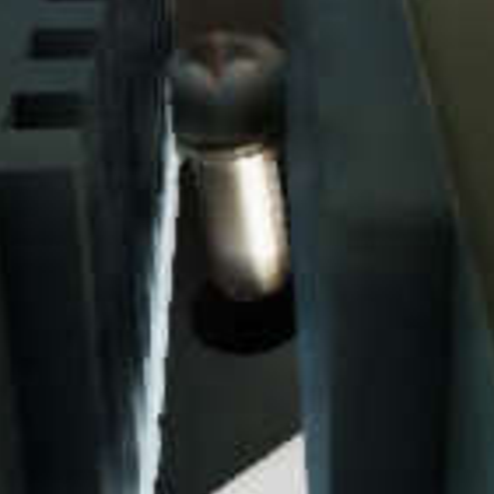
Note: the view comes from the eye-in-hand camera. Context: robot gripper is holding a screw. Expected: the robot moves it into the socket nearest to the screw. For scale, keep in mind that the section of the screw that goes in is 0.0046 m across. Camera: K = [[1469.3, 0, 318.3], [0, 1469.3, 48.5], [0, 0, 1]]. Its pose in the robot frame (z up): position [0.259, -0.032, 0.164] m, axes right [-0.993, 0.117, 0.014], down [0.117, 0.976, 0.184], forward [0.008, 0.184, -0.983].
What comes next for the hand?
Move the screw 2 mm toward the camera. Then guide it straight in.
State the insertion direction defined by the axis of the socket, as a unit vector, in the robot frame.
[0.00, 0.90, -0.44]
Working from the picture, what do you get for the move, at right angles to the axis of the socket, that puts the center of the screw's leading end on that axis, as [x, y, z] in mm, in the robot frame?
[0.3, 0.9, 1.8]
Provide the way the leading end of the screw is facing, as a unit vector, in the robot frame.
[0.01, 0.90, -0.43]
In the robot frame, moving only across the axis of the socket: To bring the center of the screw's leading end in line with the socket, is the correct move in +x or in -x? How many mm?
0 mm
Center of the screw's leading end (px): (252, 274)
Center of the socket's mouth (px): (249, 308)
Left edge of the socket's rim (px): (187, 320)
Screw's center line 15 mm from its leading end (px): (219, 74)
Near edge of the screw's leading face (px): (257, 303)
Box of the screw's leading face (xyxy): [213, 247, 292, 303]
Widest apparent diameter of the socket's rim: 125 px
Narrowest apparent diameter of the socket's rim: 90 px
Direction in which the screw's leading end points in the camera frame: [0.09, 0.80, 0.59]
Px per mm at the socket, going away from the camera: 12.5
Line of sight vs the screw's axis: 46°
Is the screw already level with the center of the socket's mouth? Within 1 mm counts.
Yes
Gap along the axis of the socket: 1 mm
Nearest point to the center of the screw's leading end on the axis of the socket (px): (247, 300)
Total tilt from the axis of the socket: 1°
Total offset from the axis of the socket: 2 mm
